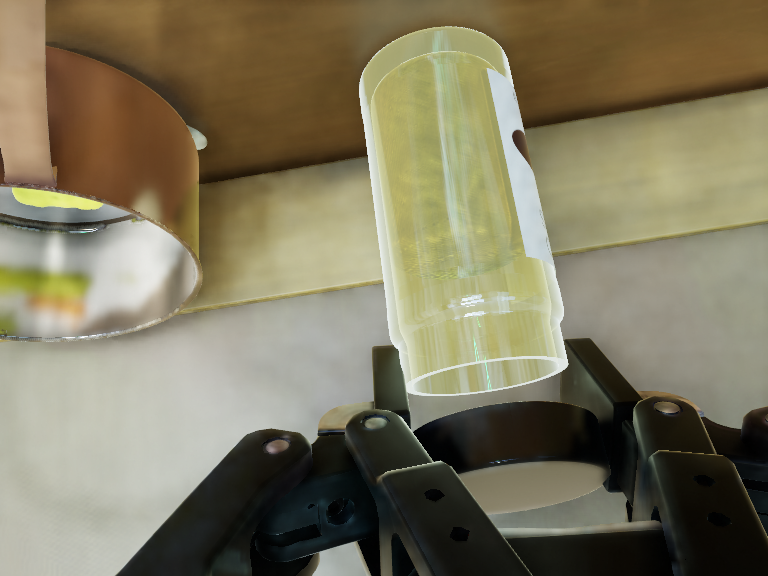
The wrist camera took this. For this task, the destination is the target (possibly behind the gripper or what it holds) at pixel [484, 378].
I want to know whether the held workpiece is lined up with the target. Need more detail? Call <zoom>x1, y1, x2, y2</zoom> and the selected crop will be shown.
<zoom>370, 200, 720, 550</zoom>
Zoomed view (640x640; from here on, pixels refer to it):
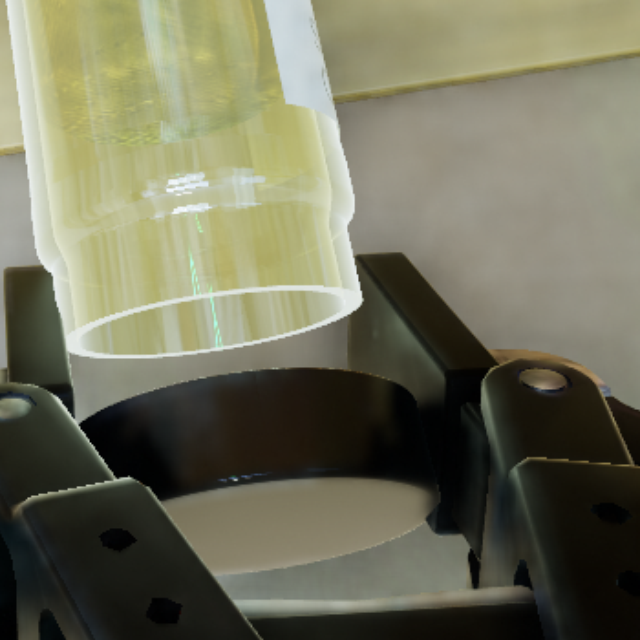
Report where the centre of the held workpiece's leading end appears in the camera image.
(235, 435)
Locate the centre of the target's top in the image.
(210, 325)
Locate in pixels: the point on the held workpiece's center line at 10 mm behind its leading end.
(249, 516)
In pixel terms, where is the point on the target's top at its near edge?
(204, 293)
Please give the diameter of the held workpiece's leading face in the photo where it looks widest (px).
361 px
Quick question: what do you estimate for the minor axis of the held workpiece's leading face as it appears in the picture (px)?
113 px
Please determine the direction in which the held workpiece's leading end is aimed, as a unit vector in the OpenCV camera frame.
[-0.08, -0.85, 0.53]
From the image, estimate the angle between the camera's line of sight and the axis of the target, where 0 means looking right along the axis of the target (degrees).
79.2°
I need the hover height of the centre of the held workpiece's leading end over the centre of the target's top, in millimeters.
14.0 mm
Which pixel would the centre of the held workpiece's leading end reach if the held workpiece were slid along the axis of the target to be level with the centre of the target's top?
(215, 324)
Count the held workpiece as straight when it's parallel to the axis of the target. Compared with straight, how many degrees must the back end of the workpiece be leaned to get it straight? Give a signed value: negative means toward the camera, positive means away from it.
+12.0°
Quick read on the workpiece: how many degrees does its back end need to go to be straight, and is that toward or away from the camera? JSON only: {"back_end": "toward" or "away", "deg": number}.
{"back_end": "away", "deg": 12.0}
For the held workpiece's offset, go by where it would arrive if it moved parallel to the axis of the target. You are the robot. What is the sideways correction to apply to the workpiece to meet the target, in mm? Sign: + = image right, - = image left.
-0.7 mm
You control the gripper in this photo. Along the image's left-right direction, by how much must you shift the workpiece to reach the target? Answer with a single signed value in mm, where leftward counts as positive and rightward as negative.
+0.7 mm
